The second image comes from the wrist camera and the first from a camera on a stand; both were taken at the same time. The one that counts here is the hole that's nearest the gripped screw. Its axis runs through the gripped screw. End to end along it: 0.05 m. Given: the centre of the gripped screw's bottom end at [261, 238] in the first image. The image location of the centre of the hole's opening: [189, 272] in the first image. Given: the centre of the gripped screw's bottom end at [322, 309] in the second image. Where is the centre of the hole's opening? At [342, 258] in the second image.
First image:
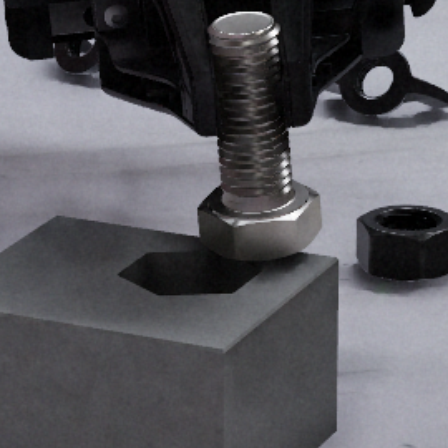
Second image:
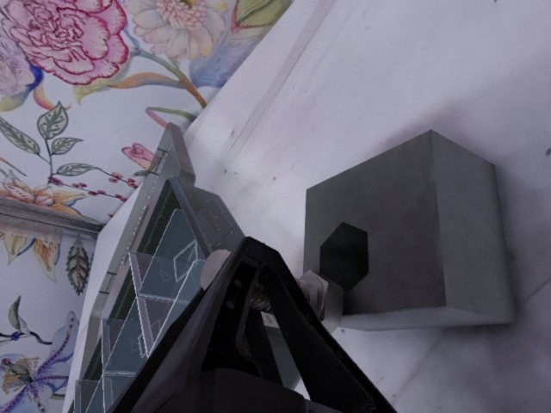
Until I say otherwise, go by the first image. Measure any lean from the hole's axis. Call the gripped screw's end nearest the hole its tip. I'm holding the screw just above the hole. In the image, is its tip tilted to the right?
Yes

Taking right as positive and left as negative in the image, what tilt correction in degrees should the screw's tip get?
-5°

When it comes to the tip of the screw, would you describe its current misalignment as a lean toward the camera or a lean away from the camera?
Away

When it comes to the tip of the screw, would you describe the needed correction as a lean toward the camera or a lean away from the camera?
Toward

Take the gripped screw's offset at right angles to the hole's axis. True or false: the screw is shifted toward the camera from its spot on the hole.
False

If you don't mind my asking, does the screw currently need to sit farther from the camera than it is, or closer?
closer
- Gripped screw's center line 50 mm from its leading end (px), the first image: [243, 23]
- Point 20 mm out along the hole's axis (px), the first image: [189, 183]
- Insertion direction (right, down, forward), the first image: [0.02, 0.95, 0.32]
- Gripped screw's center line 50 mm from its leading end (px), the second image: [211, 269]
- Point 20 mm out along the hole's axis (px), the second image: [302, 248]
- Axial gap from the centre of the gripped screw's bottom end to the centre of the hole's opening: 0.003 m
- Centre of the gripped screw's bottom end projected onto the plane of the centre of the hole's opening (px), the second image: [327, 310]
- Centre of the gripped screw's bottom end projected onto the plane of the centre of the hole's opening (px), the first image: [261, 250]
